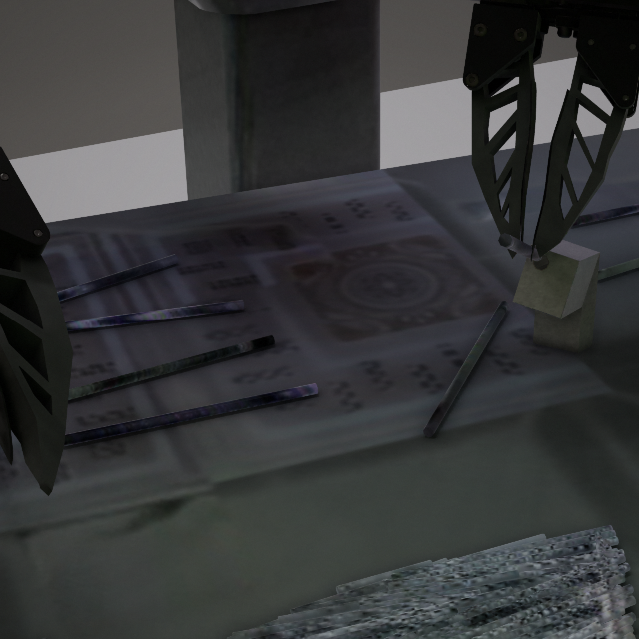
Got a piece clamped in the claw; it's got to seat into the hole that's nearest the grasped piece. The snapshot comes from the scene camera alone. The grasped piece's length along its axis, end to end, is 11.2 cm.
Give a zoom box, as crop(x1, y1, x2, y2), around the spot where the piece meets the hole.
crop(480, 210, 580, 310)
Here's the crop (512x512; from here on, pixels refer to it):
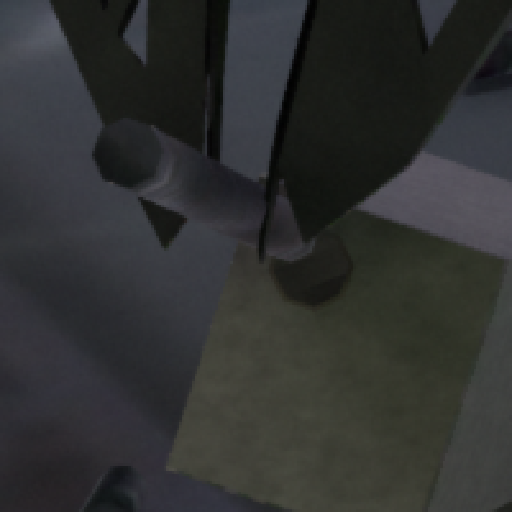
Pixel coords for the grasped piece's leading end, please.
x=289, y=232
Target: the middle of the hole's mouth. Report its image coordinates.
x=311, y=267
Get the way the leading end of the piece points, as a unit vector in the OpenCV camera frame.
[0.24, 0.01, 0.97]
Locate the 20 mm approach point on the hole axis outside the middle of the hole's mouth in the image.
x=253, y=289
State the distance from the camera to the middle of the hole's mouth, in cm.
62.7 cm
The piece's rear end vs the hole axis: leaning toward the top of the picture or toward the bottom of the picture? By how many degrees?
8° up
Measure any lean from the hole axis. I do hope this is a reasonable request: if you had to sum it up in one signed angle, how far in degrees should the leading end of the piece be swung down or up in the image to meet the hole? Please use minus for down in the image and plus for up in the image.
+8°
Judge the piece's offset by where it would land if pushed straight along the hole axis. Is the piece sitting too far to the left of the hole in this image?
Yes
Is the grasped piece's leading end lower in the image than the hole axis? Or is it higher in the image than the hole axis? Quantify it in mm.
3.1 mm higher
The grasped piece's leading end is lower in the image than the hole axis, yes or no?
no
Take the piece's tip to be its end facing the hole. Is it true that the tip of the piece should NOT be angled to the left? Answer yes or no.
yes
